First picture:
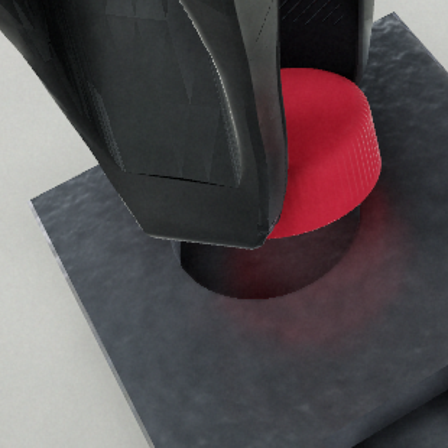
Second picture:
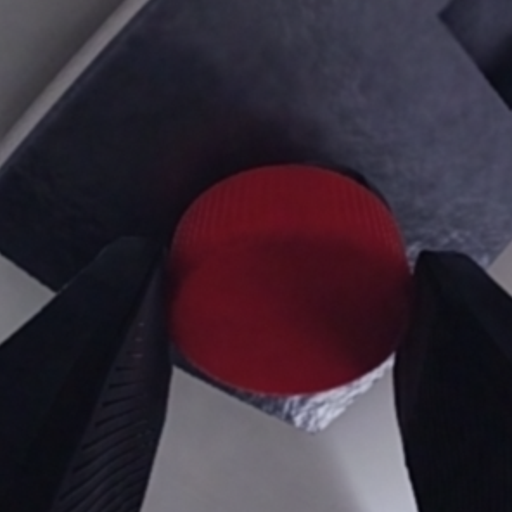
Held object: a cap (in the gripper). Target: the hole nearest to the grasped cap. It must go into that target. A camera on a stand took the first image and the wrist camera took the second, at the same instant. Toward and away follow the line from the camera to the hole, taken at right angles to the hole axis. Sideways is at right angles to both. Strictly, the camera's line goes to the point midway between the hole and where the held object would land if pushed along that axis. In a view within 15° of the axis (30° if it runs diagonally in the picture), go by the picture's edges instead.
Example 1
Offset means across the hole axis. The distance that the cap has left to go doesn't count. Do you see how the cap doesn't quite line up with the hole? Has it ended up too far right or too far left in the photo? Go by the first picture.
It's ended up too far right.

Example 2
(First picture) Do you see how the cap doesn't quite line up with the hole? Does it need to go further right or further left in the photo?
It needs to go further left.

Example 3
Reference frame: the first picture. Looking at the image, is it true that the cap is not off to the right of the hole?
No

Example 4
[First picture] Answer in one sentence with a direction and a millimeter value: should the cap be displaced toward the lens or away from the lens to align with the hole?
It should be displaced 1 mm toward the lens.

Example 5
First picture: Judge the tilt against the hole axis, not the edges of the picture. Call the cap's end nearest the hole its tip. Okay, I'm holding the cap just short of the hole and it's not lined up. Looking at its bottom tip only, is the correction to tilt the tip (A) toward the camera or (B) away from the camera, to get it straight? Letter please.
B

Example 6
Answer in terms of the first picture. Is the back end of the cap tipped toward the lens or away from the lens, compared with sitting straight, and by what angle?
Away from the lens, 17°

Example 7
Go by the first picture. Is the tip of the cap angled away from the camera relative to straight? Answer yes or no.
no
